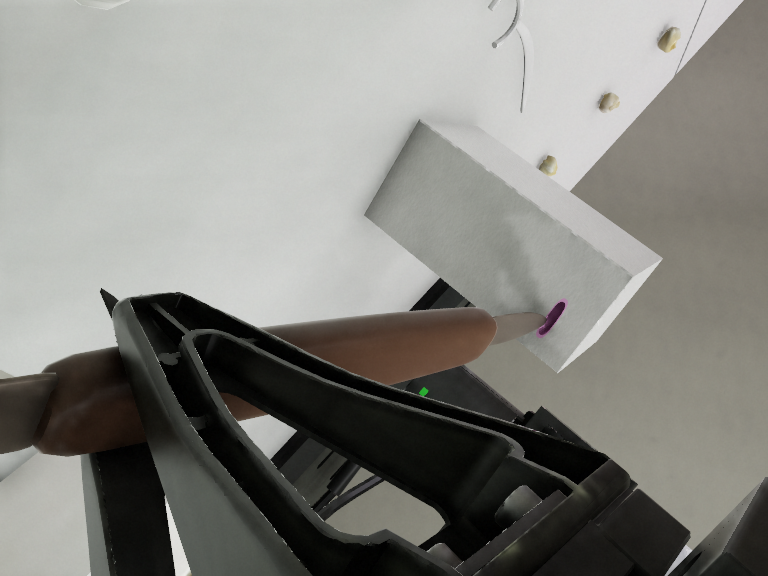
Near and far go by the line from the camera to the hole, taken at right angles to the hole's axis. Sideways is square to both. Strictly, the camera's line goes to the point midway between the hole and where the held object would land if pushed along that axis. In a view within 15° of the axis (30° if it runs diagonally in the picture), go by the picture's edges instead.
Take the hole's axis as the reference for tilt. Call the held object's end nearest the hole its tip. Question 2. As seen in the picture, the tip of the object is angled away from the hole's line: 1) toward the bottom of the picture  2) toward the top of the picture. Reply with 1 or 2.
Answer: 1
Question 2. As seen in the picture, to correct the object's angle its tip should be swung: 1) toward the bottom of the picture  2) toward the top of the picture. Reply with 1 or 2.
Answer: 2
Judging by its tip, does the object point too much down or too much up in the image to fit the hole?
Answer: down
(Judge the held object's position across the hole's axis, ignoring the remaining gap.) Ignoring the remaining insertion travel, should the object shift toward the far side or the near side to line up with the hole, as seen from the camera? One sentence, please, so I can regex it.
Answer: It should shift toward the near side.
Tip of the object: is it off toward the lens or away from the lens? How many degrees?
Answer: Toward the lens, 4°
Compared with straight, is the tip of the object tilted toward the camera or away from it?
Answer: The tip is tilted 4° toward the camera.
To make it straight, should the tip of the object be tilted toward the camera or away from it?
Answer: The tip should be tilted 4° away from the camera.
